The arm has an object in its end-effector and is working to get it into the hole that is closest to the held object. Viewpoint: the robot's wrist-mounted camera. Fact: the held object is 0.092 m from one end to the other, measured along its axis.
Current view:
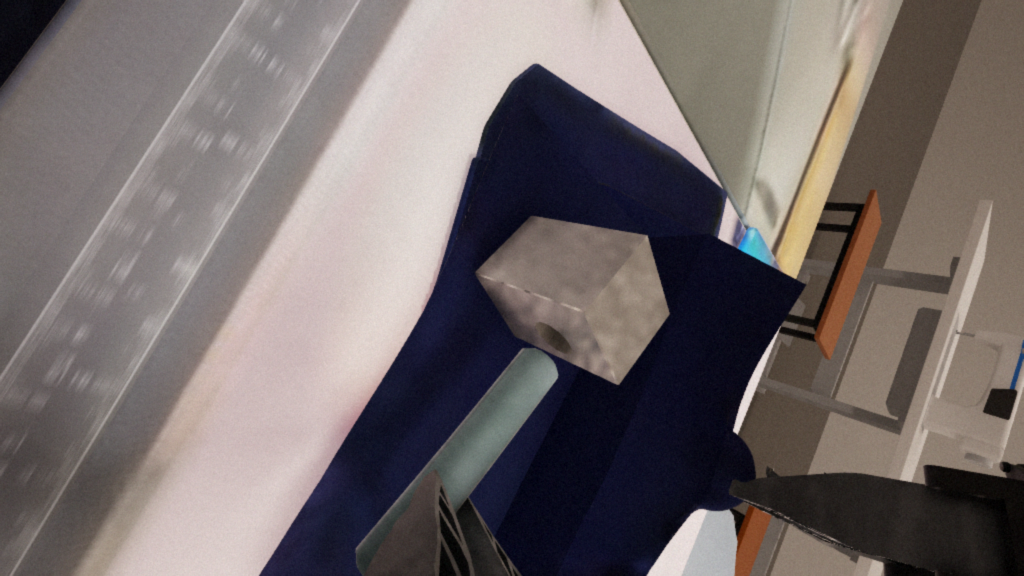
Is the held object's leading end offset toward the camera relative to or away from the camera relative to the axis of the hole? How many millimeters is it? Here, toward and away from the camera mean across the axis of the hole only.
toward, 0.8 mm
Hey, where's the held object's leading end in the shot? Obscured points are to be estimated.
(543, 358)
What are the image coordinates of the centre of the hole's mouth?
(553, 338)
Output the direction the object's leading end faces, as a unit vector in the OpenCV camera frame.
[0.62, -0.68, 0.39]
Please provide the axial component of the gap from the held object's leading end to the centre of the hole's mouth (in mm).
9.3 mm
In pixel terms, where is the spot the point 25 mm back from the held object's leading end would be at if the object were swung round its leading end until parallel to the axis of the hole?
(503, 407)
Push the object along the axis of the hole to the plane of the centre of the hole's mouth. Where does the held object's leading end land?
(558, 341)
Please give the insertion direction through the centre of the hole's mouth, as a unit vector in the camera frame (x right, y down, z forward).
[0.64, -0.68, 0.36]
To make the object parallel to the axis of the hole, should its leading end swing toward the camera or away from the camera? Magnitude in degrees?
toward, 2°
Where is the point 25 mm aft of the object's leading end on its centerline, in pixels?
(504, 408)
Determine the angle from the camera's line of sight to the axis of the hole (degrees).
70°
